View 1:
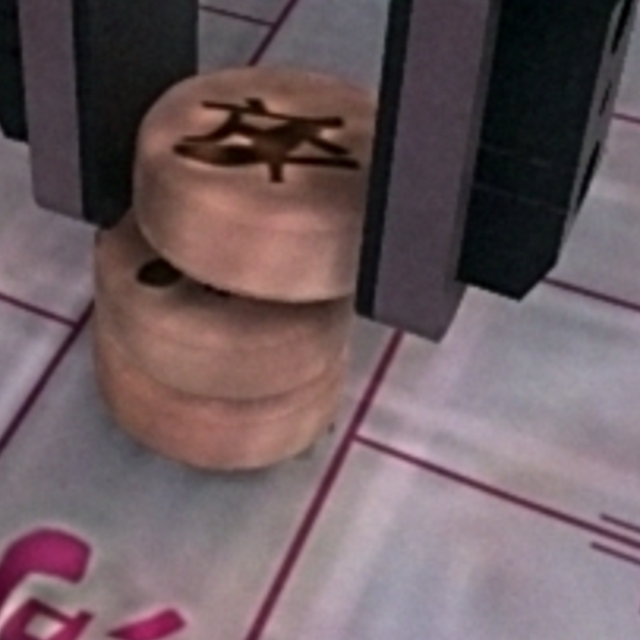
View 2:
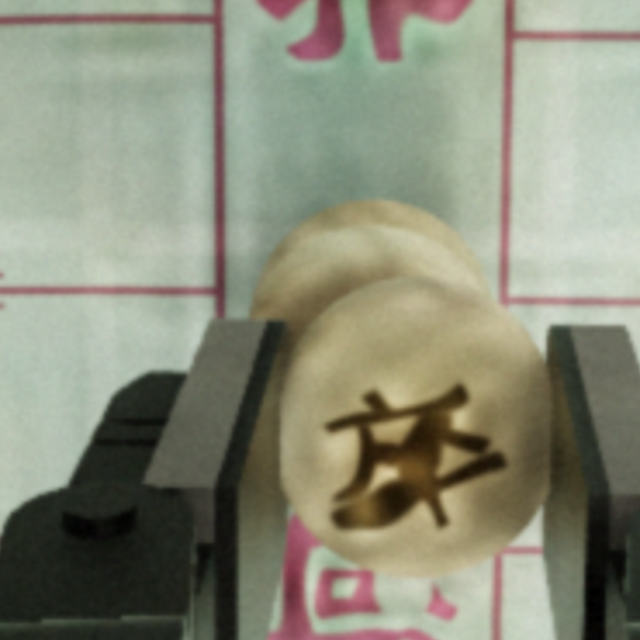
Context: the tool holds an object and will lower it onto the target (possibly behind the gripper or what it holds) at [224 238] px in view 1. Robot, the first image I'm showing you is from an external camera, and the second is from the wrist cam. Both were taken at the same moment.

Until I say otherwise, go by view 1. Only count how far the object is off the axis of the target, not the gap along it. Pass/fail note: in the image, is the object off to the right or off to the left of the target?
Off to the right
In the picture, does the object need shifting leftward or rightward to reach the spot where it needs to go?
It needs shifting leftward.
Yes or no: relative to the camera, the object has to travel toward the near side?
No
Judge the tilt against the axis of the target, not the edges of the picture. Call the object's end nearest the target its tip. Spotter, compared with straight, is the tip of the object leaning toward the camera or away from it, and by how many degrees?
Toward the camera, 9°
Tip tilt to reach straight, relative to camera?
9° away from the camera.
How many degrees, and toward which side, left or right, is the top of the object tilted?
3 degrees, right
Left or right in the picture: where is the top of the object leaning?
Right
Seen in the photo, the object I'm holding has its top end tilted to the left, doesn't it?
No
